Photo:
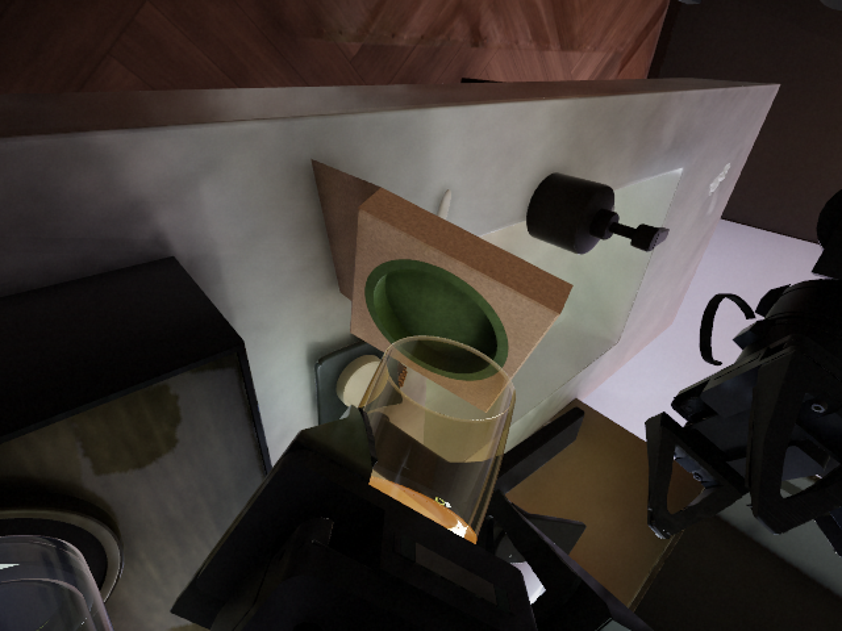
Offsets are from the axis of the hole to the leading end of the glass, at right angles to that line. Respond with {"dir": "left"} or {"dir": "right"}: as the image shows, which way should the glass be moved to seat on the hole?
{"dir": "left"}

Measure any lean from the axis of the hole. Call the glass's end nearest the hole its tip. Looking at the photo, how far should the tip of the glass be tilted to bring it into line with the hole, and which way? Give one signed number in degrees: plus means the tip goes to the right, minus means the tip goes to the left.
9°

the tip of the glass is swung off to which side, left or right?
left

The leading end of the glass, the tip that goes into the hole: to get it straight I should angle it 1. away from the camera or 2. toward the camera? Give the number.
2

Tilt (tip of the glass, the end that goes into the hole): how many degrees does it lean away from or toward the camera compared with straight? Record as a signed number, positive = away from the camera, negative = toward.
3°

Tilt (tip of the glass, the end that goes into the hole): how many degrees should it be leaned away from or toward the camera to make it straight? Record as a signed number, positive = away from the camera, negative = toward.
-3°

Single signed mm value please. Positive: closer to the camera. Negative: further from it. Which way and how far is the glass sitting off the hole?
-12.6
